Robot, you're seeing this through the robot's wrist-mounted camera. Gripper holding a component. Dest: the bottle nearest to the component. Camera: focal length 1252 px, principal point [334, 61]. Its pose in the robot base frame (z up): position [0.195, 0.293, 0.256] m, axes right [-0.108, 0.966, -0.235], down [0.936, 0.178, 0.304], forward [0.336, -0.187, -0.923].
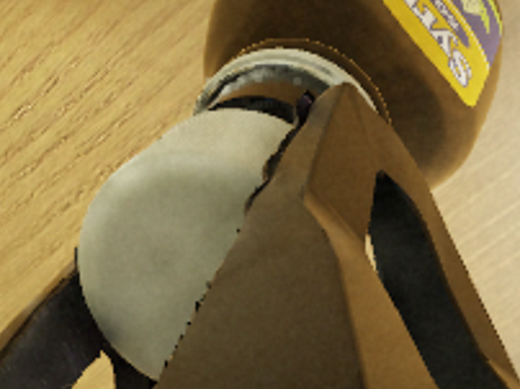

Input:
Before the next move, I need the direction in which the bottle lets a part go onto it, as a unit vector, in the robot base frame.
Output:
[0.00, 0.00, -1.00]

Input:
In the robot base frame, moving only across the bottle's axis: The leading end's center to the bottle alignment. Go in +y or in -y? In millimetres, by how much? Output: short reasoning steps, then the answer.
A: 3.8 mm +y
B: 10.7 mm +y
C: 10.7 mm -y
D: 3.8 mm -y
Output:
Move right ≈ -4.1 mm, along [-0.11, 0.99, 0.00]
Move down in the image ≈ 2.8 mm, along [0.99, 0.11, 0.00]
y: -4.1 × 0.99 + 2.8 × 0.11 = -3.8 mm
Final answer: D

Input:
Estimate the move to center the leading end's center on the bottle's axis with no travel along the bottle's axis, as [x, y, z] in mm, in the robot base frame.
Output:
[3.3, -3.7, 0.0]

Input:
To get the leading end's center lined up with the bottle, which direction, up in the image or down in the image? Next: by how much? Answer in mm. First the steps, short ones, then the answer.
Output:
Leading end at [244, 228], bottle at [260, 181]
Gap along the axis ≈ 19.7 mm
Pushed straight on, it lands at [288, 165]
Its miss has a component of 19.4 px up in the image
Scale that way ≈ 6.83 px/mm
Offset = 19.4 / 6.83 = 2.8 mm
Final answer: Down, 2.8 mm

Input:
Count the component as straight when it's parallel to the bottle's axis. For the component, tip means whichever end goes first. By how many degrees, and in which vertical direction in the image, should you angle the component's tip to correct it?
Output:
4° up

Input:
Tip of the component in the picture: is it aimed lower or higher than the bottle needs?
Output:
lower

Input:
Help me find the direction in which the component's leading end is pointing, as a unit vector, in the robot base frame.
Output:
[0.07, 0.06, -1.00]

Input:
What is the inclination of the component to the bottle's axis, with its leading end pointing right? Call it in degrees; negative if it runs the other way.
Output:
3

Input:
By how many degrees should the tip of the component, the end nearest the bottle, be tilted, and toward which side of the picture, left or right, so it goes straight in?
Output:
3° to the left
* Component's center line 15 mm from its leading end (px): [195, 276]
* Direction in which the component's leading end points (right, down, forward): [0.29, -0.23, 0.93]
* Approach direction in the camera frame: [0.23, -0.30, 0.92]
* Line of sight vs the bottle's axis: 29°
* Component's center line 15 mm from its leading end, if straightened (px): [202, 287]
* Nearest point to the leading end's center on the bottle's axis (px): [212, 245]
